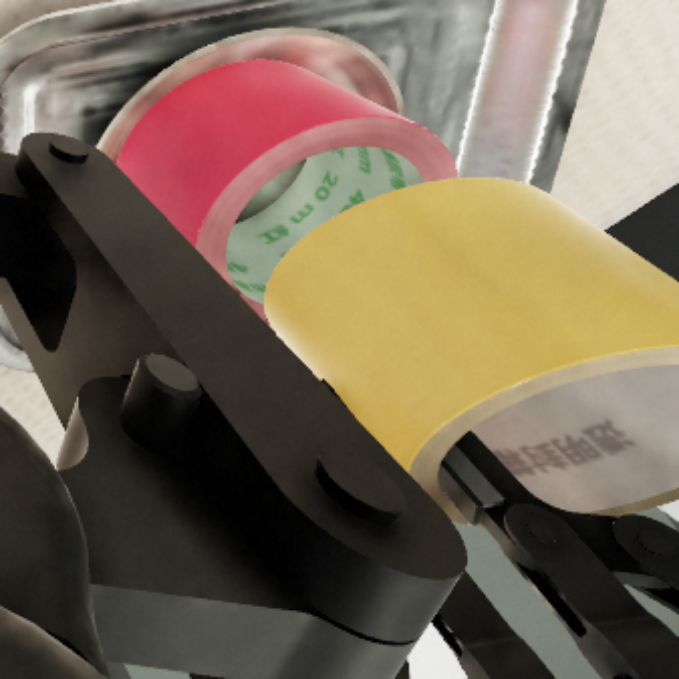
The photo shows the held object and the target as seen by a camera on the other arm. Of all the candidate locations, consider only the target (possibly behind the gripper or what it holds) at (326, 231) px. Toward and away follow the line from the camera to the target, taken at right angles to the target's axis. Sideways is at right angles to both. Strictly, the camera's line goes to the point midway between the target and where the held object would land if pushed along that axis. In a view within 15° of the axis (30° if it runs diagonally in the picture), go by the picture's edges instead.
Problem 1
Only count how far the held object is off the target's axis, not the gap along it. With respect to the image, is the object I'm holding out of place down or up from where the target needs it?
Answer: up

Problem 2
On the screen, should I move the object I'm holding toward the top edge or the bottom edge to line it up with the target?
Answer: bottom

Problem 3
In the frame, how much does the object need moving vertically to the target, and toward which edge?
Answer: 4.5 mm, toward the bottom edge

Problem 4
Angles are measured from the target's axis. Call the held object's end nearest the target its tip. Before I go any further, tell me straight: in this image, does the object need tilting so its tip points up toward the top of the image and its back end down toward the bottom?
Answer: No

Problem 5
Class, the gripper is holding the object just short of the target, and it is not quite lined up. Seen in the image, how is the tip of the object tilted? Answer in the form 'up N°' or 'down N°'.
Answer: up 10°
